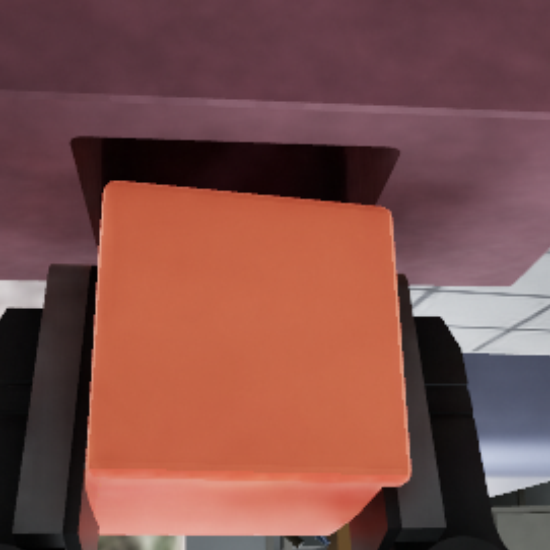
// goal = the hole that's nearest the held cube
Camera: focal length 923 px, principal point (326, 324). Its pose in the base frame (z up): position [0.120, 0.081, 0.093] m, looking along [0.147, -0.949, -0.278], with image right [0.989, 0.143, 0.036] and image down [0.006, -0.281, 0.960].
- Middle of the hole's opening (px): (232, 209)
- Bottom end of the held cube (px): (231, 256)
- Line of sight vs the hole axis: 67 deg
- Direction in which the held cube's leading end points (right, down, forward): [-0.04, -0.92, 0.38]
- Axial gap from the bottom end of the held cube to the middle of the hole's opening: 6 mm
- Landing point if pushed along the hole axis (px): (231, 214)
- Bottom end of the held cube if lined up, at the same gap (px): (232, 251)
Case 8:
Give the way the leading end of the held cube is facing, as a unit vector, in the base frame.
[0.01, -0.11, -0.99]
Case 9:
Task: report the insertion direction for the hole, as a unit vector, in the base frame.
[0.00, 0.00, -1.00]
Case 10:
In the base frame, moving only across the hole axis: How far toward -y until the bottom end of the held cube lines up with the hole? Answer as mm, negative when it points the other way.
-2
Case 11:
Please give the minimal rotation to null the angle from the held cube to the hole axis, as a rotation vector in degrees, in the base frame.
[6, 1, 0]
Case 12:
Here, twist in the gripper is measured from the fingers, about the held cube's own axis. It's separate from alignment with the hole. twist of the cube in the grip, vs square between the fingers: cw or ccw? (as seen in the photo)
cw
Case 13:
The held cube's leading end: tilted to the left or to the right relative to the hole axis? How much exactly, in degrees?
0 deg
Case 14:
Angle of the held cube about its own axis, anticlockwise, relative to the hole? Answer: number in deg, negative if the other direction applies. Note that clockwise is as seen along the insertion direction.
-7
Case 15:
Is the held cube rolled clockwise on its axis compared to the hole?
Yes
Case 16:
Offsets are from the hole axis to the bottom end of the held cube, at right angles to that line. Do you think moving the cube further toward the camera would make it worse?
No
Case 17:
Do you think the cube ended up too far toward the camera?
No
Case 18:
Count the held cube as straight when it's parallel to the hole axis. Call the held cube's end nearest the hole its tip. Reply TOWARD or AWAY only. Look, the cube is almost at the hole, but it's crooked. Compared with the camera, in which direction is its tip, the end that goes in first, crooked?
AWAY
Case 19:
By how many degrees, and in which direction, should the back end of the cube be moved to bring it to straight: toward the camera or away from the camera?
6°, away from the camera
